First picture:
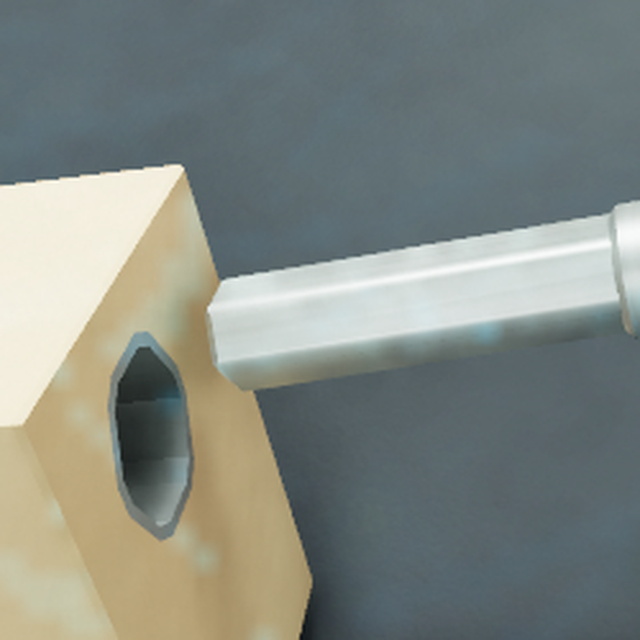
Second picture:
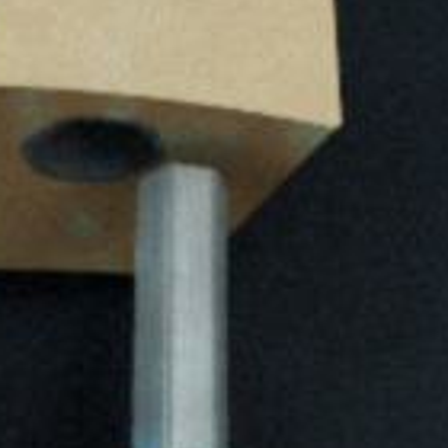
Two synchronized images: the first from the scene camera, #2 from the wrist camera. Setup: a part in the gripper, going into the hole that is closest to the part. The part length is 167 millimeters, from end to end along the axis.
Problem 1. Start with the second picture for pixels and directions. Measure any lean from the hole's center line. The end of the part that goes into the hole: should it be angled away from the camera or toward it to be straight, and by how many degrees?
Toward the camera, 5.0°
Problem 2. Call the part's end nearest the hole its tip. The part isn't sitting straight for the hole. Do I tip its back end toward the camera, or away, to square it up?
Away
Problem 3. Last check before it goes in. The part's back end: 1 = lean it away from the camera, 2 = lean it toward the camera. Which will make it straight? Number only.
1
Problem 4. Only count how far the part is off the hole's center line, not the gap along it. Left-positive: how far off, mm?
-10.8 mm
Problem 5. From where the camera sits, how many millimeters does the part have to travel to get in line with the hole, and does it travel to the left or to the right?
10.8 mm, to the left
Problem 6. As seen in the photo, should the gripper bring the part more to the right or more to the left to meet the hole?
It should bring it more to the left.
